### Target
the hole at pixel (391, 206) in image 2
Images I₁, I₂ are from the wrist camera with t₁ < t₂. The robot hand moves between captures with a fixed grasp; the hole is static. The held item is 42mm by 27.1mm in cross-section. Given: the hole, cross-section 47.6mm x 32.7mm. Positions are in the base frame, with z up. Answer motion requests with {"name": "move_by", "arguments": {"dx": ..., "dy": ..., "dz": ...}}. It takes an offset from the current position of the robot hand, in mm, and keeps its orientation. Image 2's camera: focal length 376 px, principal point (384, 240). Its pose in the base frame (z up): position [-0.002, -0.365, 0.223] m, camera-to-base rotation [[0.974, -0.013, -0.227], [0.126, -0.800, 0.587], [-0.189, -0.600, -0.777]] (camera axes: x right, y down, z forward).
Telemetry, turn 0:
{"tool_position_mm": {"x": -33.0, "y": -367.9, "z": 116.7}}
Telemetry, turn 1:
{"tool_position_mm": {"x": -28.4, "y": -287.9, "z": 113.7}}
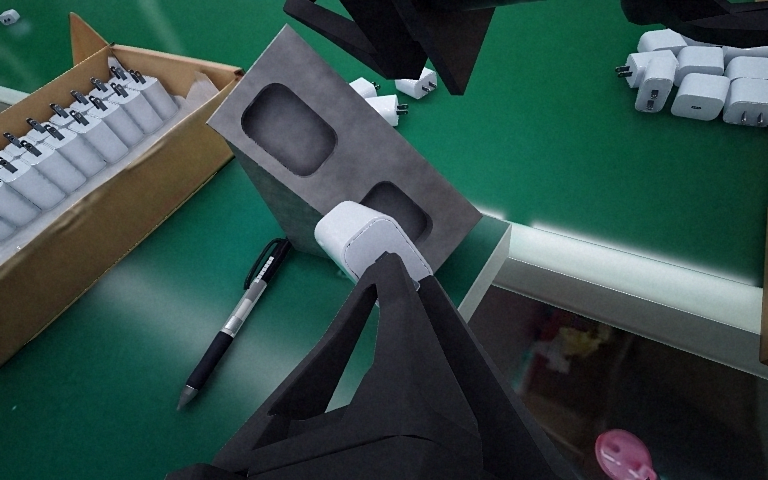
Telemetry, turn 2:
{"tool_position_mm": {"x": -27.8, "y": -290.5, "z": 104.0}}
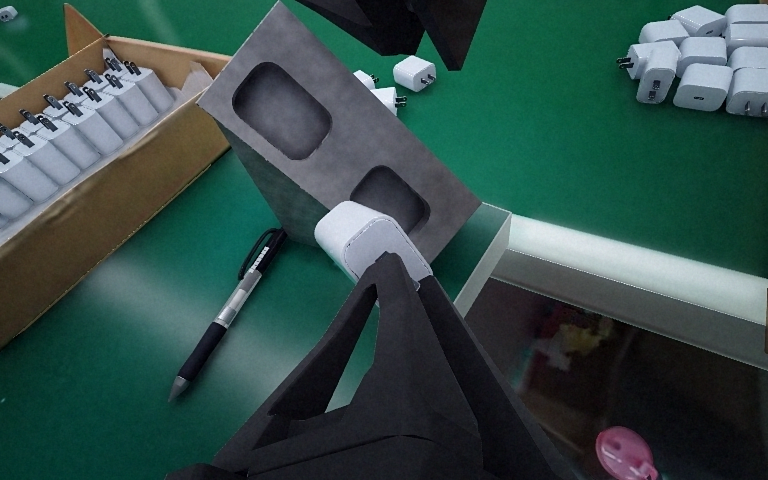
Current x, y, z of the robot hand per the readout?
{"x": -27.8, "y": -290.5, "z": 104.0}
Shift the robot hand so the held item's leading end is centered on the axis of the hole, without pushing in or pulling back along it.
{"name": "move_by", "arguments": {"dx": 25.2, "dy": 16.0, "dz": 0.0}}
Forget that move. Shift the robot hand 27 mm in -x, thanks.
{"name": "move_by", "arguments": {"dx": -27.0, "dy": 0.0, "dz": 0.0}}
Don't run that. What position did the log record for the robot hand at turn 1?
{"x": -28.4, "y": -287.9, "z": 113.7}
